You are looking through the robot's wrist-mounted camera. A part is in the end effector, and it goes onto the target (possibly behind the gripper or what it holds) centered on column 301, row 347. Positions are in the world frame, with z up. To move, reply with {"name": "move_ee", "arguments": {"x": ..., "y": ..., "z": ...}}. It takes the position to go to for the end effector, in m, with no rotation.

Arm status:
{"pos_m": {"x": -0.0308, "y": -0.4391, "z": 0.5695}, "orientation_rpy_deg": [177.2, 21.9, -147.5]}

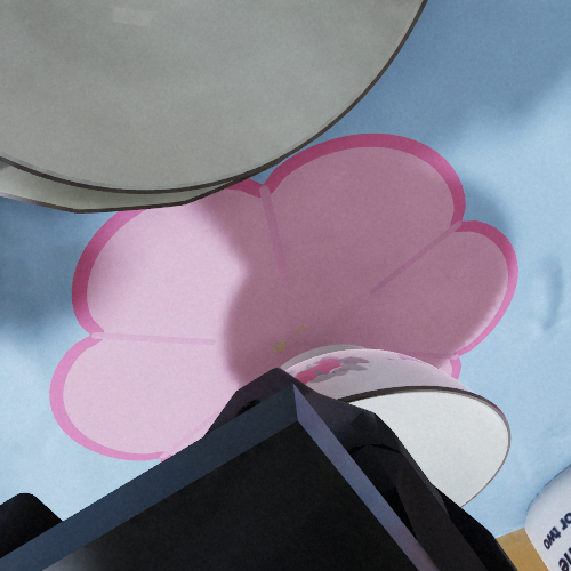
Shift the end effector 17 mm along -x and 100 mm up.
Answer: {"name": "move_ee", "arguments": {"x": -0.0478, "y": -0.4391, "z": 0.6695}}
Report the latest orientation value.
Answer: [177.2, 21.9, -147.5]
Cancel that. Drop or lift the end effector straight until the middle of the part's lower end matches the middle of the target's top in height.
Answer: {"name": "move_ee", "arguments": {"x": -0.0308, "y": -0.4391, "z": 0.5548}}
